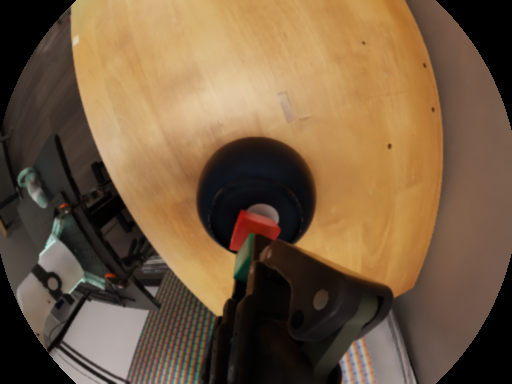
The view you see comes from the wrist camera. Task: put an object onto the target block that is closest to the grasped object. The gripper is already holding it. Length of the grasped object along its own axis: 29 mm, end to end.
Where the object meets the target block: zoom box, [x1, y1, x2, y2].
[210, 180, 320, 290]
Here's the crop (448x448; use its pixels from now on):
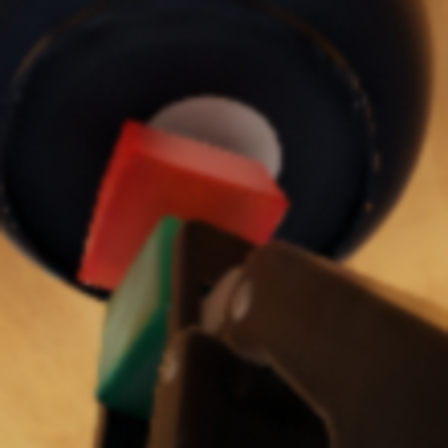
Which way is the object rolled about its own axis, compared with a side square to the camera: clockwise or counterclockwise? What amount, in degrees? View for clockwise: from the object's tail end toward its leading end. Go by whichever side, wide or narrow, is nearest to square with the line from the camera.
31° clockwise
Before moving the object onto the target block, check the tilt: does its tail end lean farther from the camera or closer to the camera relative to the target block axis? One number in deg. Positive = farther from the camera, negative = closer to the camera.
-4
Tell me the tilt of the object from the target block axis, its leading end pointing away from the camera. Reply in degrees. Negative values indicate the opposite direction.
4
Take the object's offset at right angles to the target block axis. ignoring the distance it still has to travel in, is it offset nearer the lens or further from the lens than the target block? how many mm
nearer the lens, 2.5 mm
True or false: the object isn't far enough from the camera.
True
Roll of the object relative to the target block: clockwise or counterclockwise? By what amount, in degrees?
9° clockwise
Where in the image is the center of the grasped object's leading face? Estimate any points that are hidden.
(190, 285)
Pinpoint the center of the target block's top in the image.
(179, 247)
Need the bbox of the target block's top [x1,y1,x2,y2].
[76, 154, 290, 324]
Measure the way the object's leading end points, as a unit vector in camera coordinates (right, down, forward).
[-0.02, -0.34, 0.94]
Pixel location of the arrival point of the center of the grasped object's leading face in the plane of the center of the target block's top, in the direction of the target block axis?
(191, 239)
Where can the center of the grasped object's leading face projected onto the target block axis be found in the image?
(177, 293)
